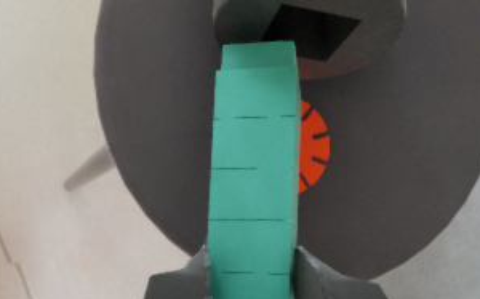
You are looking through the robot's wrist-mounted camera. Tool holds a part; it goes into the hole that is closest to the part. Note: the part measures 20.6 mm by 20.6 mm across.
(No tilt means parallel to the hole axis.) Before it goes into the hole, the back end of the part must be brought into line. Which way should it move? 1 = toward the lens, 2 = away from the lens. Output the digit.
1

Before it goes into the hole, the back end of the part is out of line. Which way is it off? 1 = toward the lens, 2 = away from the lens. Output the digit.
2

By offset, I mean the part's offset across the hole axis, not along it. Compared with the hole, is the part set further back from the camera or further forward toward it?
Further back

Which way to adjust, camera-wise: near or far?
Near.

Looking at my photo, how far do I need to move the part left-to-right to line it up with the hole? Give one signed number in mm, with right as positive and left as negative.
+11.4 mm

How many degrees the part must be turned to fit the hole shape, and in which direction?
25° clockwise

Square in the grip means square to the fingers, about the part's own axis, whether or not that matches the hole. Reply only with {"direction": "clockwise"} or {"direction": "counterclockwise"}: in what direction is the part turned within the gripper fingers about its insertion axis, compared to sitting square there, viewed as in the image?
{"direction": "counterclockwise"}

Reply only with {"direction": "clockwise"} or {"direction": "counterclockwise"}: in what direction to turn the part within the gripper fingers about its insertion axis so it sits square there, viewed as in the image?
{"direction": "clockwise"}
